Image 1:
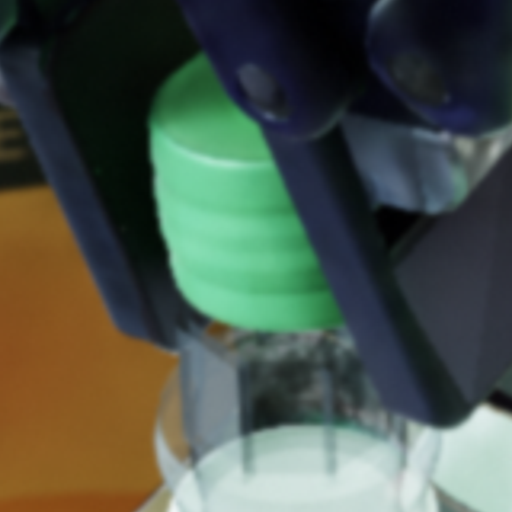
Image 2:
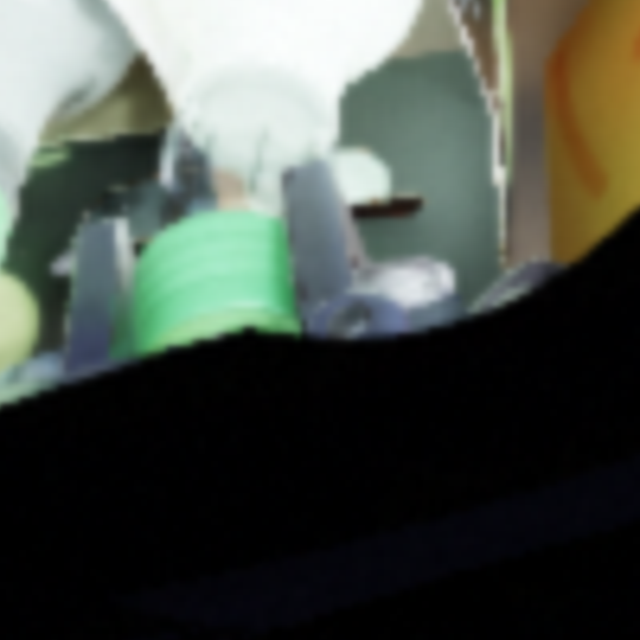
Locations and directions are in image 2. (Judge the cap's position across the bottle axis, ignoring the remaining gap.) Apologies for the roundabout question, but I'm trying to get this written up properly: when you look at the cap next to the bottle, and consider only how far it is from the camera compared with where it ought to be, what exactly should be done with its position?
Move it closer to the camera

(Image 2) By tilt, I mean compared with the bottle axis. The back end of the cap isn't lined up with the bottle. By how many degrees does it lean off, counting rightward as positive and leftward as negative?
+12°
